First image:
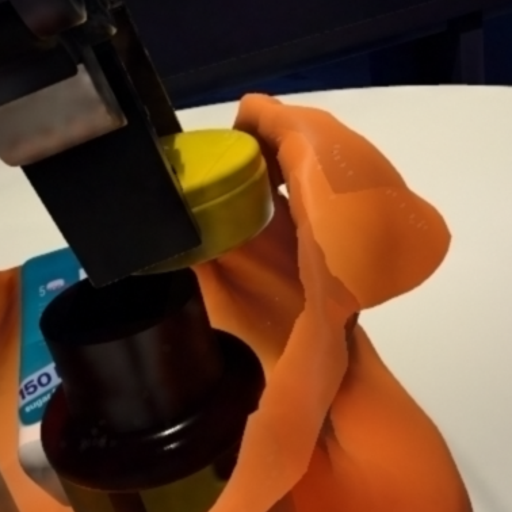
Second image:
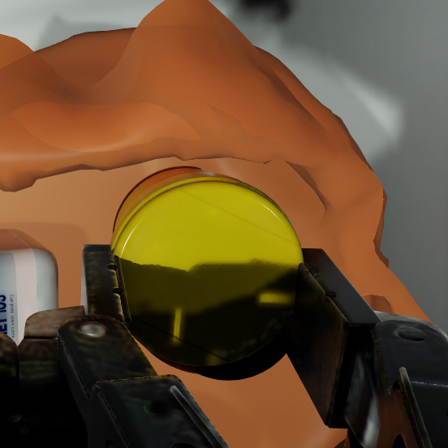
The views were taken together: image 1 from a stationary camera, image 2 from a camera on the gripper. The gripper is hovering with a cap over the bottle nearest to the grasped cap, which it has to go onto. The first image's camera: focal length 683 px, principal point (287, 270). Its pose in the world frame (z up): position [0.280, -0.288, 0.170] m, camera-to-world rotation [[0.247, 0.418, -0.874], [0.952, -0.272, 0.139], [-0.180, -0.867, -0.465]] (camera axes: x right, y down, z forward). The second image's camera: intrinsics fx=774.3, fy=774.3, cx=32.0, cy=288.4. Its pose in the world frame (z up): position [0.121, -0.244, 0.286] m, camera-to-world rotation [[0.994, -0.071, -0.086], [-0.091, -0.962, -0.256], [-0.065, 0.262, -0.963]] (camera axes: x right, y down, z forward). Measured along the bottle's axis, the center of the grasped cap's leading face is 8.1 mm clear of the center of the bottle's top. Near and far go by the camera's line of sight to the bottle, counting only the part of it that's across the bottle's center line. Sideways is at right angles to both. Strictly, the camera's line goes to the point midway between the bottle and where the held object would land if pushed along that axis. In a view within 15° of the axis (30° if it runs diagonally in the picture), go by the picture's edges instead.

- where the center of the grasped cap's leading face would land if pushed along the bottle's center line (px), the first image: (191, 260)
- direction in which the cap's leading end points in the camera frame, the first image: [0.20, 0.86, 0.47]
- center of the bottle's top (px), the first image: (119, 298)
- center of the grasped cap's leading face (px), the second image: (197, 261)
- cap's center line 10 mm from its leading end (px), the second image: (203, 272)
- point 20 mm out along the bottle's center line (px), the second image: (248, 344)
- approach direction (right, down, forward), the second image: [0.06, -0.26, 0.96]
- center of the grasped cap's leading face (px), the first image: (182, 226)
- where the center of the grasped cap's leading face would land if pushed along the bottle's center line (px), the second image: (192, 253)

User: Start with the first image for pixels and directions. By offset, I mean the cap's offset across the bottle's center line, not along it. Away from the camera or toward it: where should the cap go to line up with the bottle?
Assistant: Toward it
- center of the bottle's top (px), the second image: (231, 316)
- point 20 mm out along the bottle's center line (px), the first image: (88, 209)
